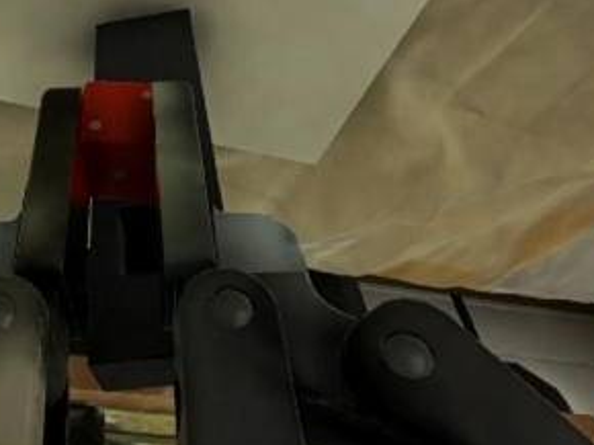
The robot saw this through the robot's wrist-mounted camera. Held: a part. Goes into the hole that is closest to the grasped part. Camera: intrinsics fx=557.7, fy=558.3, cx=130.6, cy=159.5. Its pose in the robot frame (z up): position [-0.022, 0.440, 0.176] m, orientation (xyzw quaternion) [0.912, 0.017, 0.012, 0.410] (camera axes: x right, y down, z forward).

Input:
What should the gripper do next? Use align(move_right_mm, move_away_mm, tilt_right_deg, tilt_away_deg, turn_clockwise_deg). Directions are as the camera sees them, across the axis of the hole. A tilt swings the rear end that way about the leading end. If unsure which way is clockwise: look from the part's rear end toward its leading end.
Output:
align(2.4, -1.9, -9, 1, -8)
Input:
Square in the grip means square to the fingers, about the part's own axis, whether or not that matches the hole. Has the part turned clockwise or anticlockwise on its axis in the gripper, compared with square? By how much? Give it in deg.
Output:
7° clockwise
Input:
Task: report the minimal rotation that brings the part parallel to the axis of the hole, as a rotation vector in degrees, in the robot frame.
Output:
[0, 0, 9]
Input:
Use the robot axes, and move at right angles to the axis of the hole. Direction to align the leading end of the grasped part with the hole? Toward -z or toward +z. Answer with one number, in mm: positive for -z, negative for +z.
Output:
-1.4
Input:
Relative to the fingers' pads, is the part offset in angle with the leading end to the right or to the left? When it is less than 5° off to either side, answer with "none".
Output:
none
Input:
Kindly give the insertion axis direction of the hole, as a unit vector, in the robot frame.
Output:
[0.23, -0.97, 0.00]
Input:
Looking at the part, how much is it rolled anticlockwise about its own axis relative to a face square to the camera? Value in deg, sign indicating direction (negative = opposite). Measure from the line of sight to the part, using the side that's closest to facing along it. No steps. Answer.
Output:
-10
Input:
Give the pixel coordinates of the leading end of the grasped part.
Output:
(126, 169)
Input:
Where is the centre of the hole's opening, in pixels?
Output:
(157, 235)
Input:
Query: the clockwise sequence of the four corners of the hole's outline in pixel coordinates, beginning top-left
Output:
(116, 208), (193, 198), (201, 266), (117, 276)
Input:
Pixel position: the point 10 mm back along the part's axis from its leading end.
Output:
(123, 134)
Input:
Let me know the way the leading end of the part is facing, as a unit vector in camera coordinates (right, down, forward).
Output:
[0.04, 0.67, 0.74]
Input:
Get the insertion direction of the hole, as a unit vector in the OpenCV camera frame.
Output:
[0.19, 0.65, 0.74]
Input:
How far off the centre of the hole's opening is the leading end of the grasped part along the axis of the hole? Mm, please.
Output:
22.1 mm
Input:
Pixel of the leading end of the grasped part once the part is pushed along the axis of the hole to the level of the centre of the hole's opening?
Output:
(145, 232)
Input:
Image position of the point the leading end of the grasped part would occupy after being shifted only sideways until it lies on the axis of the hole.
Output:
(139, 173)
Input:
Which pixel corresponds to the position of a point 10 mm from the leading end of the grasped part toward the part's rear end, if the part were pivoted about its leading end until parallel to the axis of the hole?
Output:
(115, 135)
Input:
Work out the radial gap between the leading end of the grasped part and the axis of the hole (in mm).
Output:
3.0
